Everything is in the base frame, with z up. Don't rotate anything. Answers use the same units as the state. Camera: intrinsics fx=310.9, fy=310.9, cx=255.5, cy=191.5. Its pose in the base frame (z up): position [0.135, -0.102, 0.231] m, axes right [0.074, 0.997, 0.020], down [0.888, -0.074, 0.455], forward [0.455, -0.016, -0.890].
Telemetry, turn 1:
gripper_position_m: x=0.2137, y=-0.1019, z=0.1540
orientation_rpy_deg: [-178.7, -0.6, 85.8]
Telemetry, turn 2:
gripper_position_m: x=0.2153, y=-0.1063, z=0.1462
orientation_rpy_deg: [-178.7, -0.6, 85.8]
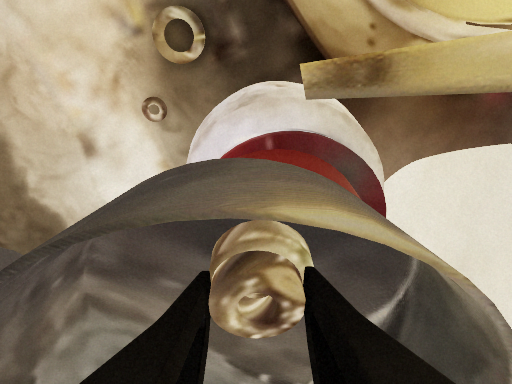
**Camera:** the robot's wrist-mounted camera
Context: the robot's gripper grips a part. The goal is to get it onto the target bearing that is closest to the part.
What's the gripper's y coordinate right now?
-0.1063
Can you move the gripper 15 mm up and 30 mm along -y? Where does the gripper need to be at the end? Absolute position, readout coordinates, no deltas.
x=0.2153, y=-0.1363, z=0.1612
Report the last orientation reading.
[-178.7, -0.6, 85.8]
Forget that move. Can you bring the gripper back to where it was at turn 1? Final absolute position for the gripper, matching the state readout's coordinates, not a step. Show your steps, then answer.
Now at x=0.2153, y=-0.1063, z=0.1462
Move by x=-0.0016, y=0.0044, z=0.0078
x: 0.2153 - 0.0016 = 0.2137
y: -0.1063 + 0.0044 = -0.1019
z: 0.1462 + 0.0078 = 0.1540
So: x=0.2137, y=-0.1019, z=0.1540
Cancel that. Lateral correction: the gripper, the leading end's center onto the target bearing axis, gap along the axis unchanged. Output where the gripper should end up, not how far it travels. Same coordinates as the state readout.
x=0.2132, y=-0.1043, z=0.1462
